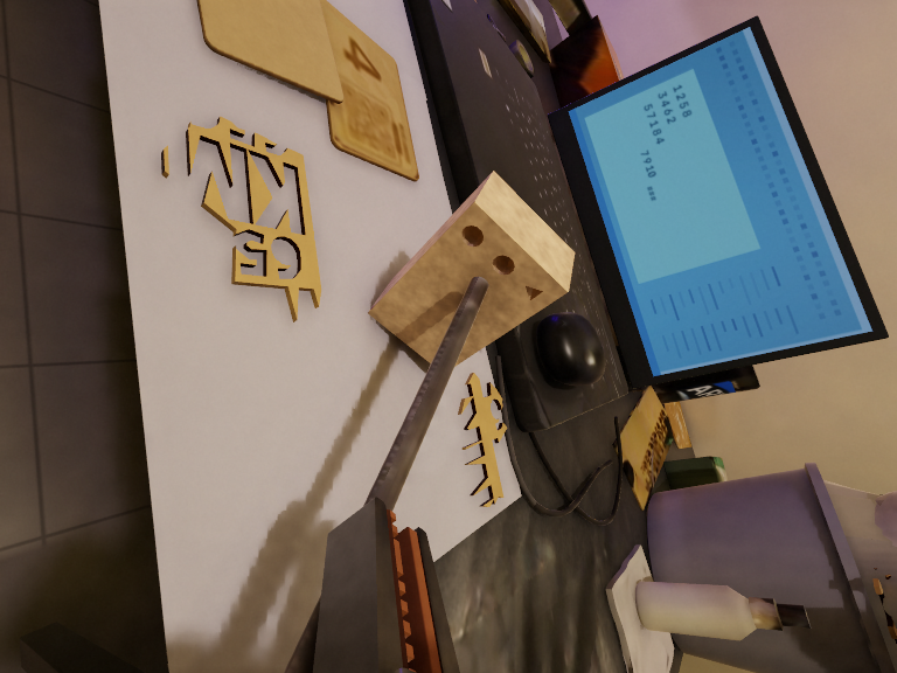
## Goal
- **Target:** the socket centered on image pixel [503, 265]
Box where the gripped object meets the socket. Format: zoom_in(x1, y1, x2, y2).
zoom_in(420, 230, 540, 350)
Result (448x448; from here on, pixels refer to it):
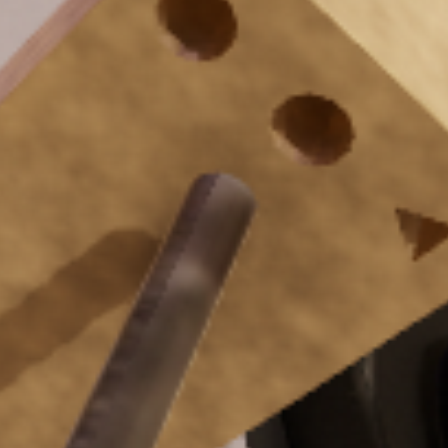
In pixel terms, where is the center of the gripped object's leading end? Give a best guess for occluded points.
[222, 200]
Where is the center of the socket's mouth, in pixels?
[311, 130]
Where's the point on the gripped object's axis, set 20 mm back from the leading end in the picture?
[164, 327]
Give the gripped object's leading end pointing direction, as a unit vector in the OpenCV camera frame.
[0.34, -0.73, 0.60]
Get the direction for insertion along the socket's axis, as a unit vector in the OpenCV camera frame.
[0.30, -0.64, 0.71]
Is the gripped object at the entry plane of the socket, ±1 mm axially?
No
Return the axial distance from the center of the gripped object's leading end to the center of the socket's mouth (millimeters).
4
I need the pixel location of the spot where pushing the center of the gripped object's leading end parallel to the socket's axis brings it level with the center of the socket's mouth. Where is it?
[232, 179]
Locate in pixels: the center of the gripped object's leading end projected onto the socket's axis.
[303, 151]
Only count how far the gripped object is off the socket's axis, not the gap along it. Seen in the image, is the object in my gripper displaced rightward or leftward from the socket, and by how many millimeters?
Leftward, 6 mm
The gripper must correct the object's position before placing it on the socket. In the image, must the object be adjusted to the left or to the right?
To the right
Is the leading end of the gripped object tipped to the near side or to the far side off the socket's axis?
Near side
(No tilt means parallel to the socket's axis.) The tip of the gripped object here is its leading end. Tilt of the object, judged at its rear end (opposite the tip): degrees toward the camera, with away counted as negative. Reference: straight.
-8°
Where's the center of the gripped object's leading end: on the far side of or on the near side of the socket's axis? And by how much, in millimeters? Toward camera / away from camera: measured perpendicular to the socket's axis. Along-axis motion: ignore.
10 mm to the far side
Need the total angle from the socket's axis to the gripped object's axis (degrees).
8
